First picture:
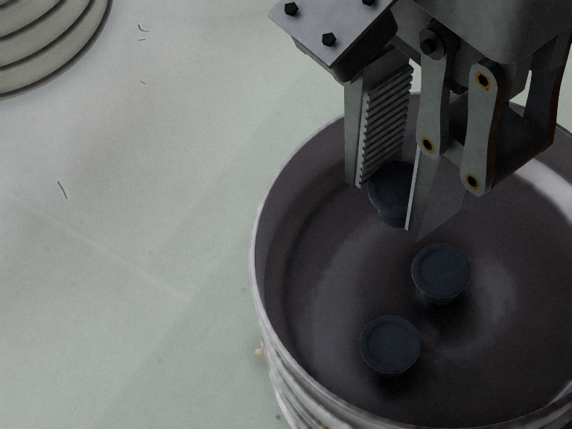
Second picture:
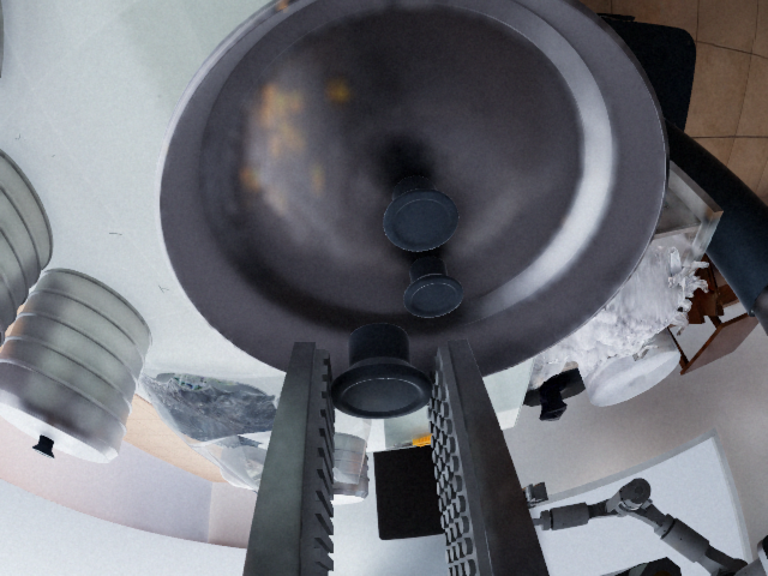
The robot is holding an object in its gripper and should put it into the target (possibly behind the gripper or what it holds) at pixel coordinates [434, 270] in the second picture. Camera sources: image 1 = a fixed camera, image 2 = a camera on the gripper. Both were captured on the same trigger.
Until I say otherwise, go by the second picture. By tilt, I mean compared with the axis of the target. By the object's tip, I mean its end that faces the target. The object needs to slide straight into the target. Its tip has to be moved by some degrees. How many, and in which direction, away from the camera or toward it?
3 degrees, toward the camera.
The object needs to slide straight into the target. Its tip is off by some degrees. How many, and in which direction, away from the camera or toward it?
3 degrees, away from the camera.
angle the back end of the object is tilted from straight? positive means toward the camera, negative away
+3°
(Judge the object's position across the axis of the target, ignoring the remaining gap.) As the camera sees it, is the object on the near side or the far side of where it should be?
the far side
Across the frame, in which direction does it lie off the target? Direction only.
left
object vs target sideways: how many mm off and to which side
18.0 mm, left
